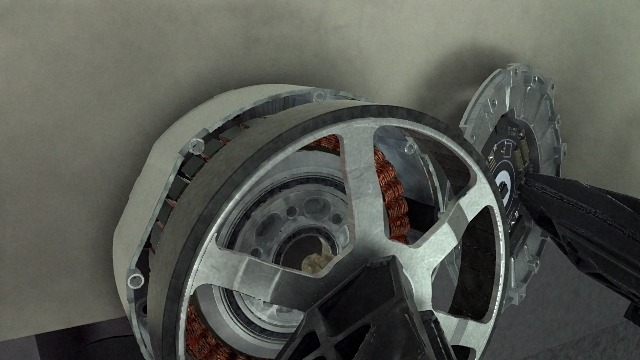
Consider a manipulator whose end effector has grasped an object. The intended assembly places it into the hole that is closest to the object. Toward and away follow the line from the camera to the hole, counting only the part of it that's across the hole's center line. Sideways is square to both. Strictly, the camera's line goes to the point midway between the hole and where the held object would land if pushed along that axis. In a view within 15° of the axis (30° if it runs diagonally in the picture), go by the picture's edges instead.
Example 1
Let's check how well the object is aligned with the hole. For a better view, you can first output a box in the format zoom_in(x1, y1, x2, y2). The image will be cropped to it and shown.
zoom_in(220, 160, 360, 300)
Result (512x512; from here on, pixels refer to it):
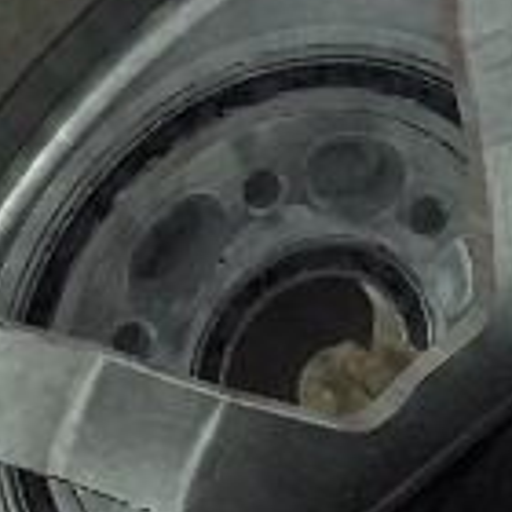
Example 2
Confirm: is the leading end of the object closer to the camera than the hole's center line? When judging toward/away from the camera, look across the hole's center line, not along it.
yes
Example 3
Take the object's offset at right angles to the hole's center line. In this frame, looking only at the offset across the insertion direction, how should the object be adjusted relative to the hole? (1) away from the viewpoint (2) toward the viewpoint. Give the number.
1
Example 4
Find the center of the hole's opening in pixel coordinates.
[317, 371]
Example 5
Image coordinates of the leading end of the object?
[336, 384]
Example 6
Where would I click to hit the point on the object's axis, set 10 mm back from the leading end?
[405, 436]
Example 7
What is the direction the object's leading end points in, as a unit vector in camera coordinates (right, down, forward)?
[-0.47, -0.20, 0.86]
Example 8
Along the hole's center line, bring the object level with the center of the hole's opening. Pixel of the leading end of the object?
[276, 340]
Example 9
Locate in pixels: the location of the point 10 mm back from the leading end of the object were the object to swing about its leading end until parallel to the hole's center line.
[408, 437]
